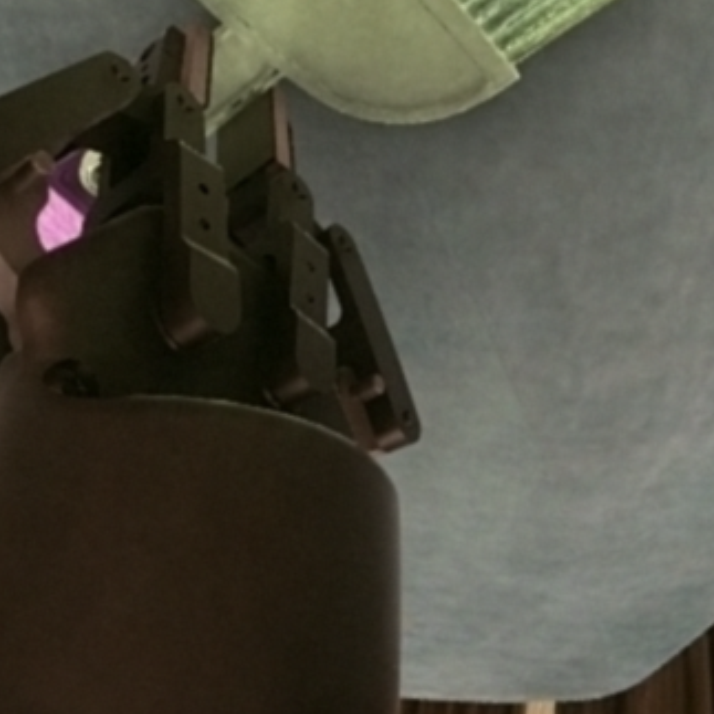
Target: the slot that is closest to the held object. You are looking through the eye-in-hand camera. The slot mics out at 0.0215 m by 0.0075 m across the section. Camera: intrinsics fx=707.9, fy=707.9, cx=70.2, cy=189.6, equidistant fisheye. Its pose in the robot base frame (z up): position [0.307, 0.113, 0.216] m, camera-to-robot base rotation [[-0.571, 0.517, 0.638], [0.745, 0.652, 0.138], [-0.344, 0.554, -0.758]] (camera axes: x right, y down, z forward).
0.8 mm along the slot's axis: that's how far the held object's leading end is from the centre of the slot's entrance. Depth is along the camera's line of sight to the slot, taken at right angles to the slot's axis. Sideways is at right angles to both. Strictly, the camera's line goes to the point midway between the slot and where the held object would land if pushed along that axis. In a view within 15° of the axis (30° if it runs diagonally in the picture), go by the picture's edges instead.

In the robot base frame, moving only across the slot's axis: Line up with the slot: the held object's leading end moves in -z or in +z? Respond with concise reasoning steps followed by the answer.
Move down in the image ≈ 0.4 mm, along [0.00, 0.98, 0.20]
Move away from the camera ≈ -5.1 mm, along [0.00, 0.20, -0.98]
z: 0.4 × 0.2 + -5.1 × -0.98 = 5.1 mm
Final answer: +z
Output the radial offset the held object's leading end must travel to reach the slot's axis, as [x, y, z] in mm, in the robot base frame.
[0.0, -0.7, 5.0]
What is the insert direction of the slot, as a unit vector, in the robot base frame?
[1.00, 0.00, 0.00]
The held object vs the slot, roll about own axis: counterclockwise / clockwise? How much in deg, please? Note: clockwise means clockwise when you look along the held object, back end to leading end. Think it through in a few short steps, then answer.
Across its leading end, its midline runs from (80, 179) to (105, 195)
Matched to the slot, that would run from (81, 177) to (104, 197)
So it's rolled about 12° counterclockwise
Final answer: Counterclockwise, 12°
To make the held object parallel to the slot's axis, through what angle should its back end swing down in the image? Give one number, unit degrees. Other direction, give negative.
-1
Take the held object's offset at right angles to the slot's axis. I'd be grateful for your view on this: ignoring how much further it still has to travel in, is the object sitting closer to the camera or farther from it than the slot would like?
farther
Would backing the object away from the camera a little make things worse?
Yes
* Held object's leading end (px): (93, 187)
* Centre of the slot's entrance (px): (85, 195)
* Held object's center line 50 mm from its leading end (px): (191, 103)
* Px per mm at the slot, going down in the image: 3.0
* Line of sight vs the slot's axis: 51°
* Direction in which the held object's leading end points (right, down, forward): [-0.57, 0.50, 0.65]
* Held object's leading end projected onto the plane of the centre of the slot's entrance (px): (91, 188)
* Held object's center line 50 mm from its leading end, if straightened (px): (191, 100)
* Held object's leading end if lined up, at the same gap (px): (86, 194)
